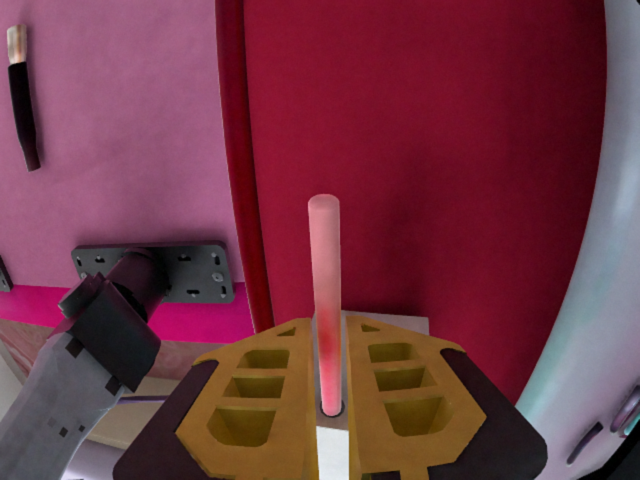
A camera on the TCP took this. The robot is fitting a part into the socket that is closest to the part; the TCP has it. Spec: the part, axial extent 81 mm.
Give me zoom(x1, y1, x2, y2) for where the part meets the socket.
zoom(280, 330, 390, 440)
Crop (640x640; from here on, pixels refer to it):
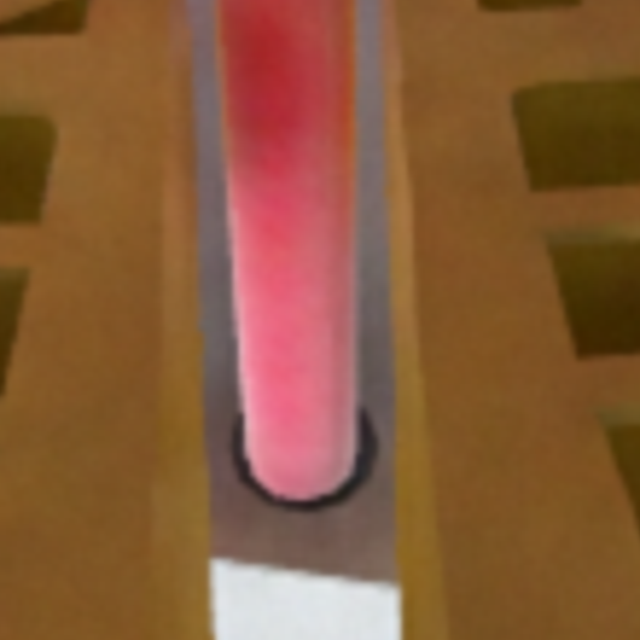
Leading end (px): (301, 455)
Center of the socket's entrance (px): (304, 445)
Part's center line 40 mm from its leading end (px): (285, 25)
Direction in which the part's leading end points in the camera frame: [0.05, 0.88, 0.47]
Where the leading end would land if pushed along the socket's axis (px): (302, 475)
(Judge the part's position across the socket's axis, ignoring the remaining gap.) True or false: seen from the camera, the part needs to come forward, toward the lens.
False
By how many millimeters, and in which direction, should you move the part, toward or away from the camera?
2.4 mm away from the camera
